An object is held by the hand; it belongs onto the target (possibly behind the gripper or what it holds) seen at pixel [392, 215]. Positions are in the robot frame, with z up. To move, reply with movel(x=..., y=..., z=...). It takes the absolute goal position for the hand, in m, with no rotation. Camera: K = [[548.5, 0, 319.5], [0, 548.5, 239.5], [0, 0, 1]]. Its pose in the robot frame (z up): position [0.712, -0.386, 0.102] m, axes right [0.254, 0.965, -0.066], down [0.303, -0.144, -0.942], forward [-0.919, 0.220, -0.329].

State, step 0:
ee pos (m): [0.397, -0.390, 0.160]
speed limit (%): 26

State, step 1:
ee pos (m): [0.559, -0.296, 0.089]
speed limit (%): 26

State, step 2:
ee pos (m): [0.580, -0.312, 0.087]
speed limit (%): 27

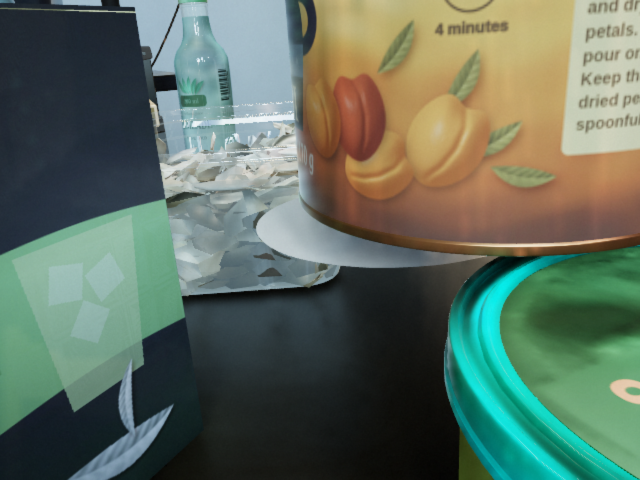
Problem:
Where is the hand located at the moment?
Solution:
[0.580, -0.312, 0.087]
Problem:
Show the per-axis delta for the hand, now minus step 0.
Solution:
[0.183, 0.078, -0.073]
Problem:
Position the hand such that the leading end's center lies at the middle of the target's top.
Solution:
movel(x=0.560, y=-0.327, z=0.077)
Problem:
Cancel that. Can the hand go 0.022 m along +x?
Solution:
movel(x=0.602, y=-0.312, z=0.087)
